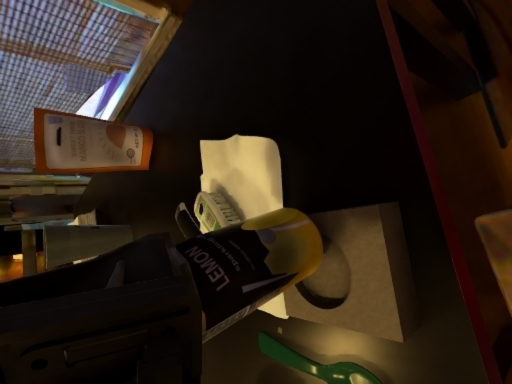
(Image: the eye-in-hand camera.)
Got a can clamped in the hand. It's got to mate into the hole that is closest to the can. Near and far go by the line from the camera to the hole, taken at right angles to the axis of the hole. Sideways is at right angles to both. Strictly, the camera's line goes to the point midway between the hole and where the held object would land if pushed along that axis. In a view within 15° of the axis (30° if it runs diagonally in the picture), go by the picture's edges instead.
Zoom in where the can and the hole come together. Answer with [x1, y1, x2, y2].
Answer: [180, 110, 400, 330]
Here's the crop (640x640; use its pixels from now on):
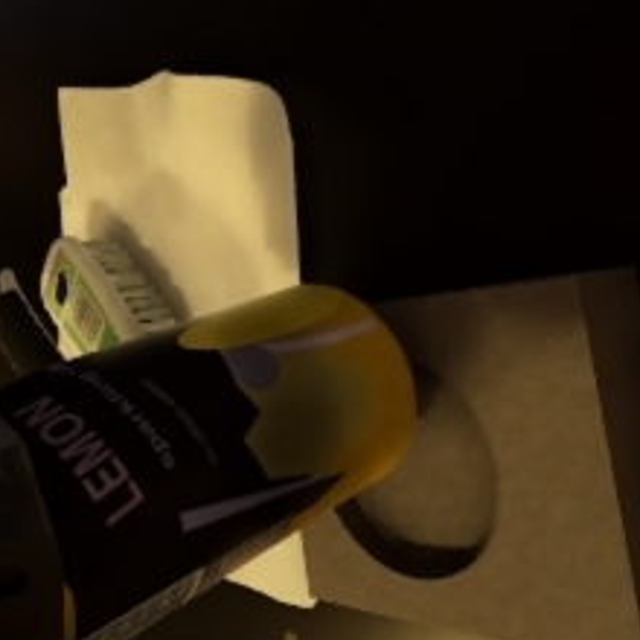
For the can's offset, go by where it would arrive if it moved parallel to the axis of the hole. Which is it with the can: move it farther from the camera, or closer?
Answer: Move it closer to the camera, 5 mm.
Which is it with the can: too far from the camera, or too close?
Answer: Too far from the camera, 5 mm.
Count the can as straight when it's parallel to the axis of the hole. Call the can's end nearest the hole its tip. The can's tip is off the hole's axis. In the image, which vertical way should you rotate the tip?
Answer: Down
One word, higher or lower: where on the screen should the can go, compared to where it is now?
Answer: lower
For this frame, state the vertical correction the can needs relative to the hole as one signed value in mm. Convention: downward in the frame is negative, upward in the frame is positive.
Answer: -27 mm
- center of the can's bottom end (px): (345,374)
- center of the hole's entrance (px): (398,465)
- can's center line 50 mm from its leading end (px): (215,435)
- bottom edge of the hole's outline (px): (434,580)
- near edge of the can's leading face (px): (408,353)
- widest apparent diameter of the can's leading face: 170 px
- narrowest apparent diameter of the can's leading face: 122 px
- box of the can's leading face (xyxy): [283, 293, 417, 455]
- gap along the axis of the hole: 5 mm
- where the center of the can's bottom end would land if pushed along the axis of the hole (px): (356,372)
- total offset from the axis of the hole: 27 mm
